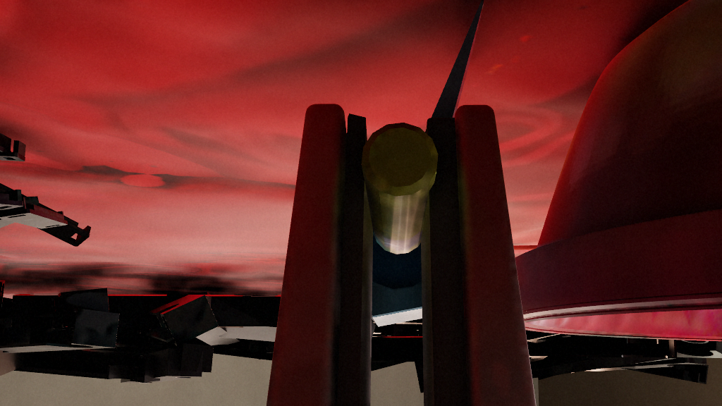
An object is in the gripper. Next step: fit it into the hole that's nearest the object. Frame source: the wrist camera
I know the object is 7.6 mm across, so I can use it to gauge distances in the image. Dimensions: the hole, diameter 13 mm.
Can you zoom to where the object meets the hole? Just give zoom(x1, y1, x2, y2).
zoom(260, 160, 450, 350)
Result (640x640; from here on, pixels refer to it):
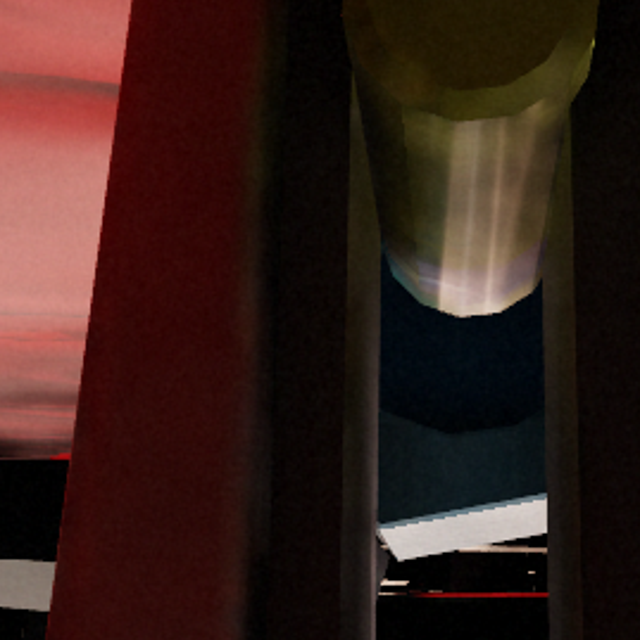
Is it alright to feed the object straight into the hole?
Yes. It's lined up and straight, so push it straight in.
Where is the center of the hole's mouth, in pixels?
(464, 283)
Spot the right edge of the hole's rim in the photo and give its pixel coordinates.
(614, 282)
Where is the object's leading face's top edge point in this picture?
(468, 145)
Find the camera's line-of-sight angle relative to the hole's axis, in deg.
8.3°
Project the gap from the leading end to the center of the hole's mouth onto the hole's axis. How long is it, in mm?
Can't tell exactly from nearly end-on: roughly 0 to 7 mm. A look from the side would settle it.
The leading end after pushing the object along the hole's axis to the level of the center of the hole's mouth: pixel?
(468, 241)
